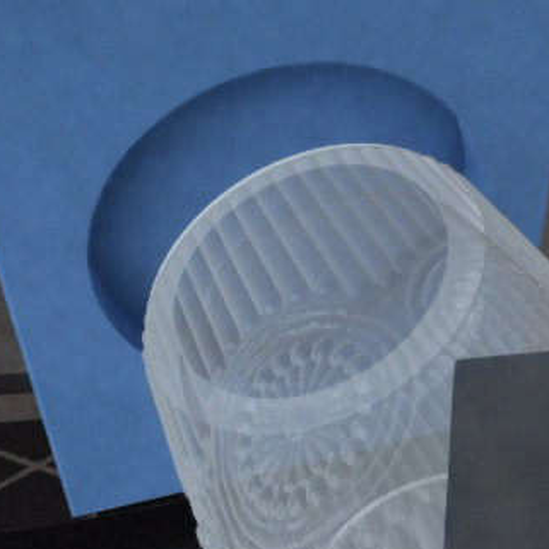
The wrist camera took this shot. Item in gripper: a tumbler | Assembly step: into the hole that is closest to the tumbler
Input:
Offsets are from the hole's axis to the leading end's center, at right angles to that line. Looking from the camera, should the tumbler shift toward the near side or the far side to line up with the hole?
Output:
Near side

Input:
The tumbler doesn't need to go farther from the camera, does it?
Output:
No, it doesn't.

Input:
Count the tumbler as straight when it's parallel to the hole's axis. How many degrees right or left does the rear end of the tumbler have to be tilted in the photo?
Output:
6.8° left.

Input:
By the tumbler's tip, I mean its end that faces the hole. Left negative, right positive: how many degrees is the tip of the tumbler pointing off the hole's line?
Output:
-6.8°
